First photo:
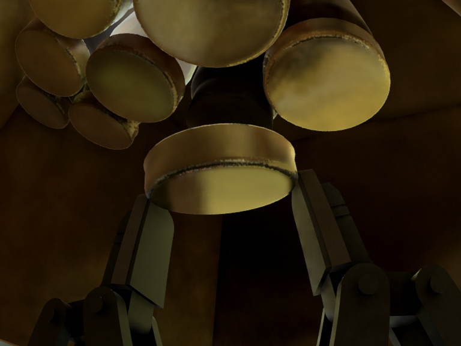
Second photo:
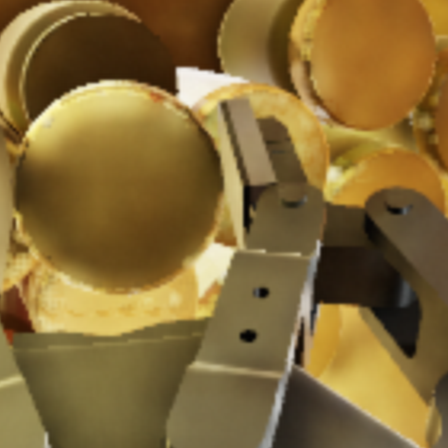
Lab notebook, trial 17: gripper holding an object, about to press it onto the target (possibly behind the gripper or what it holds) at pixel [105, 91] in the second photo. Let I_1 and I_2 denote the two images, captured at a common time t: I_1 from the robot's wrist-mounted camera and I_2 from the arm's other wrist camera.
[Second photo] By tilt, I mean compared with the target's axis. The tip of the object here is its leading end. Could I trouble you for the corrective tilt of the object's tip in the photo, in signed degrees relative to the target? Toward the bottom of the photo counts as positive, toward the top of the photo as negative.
-4°

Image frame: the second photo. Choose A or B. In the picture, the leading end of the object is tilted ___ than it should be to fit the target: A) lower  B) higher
A

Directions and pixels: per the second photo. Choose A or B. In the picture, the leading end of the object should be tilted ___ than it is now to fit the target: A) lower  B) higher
B

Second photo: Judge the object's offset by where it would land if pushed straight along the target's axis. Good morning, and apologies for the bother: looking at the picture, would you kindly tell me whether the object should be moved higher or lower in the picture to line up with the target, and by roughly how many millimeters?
Higher, by 20 mm

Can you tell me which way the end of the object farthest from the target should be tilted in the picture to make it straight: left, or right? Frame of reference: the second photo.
Right

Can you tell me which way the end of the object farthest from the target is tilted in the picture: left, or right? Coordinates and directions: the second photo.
Left

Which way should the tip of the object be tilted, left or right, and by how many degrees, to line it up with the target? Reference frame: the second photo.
Left, 16 degrees

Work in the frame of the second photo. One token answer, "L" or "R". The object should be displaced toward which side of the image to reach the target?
R

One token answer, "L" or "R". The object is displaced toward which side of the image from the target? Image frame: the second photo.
L
